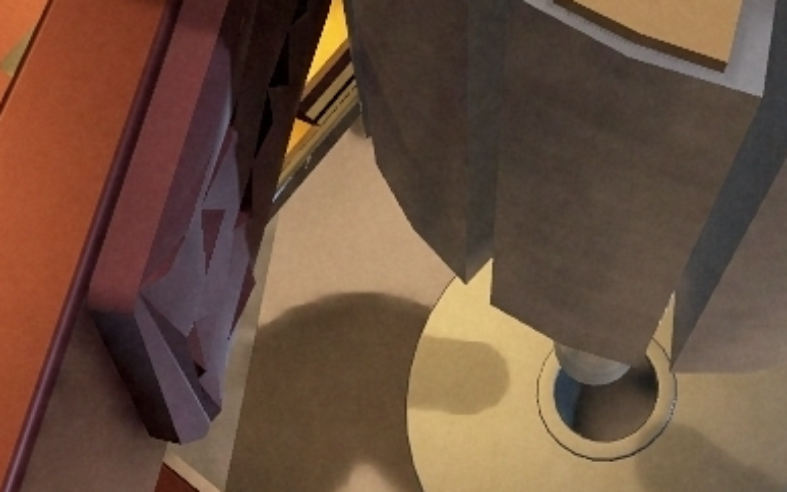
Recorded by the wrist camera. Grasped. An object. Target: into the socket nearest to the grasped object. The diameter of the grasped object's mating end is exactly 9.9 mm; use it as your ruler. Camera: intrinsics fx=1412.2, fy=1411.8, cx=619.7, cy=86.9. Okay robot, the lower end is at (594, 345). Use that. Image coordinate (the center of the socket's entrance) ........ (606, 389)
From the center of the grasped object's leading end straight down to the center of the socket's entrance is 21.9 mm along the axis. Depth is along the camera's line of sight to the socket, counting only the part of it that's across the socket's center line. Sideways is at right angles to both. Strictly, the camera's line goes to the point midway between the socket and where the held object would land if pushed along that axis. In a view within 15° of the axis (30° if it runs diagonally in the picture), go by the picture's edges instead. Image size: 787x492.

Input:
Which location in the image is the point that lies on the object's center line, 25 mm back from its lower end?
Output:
(614, 283)
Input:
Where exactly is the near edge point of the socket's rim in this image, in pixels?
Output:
(628, 435)
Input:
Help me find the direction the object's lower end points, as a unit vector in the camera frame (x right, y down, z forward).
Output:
[-0.10, 0.42, 0.90]
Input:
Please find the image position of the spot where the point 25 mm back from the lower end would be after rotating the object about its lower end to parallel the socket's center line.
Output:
(561, 276)
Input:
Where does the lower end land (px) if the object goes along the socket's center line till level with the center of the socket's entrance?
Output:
(616, 393)
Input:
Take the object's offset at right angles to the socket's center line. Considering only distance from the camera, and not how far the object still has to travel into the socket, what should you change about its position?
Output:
Move it farther from the camera
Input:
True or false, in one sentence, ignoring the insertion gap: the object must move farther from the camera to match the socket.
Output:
True, it must move farther from the camera.
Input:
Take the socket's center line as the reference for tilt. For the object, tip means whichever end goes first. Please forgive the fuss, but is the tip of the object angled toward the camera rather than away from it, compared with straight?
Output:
No
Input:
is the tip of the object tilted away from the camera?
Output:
yes
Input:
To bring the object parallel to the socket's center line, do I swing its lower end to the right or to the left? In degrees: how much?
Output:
10.6 deg right
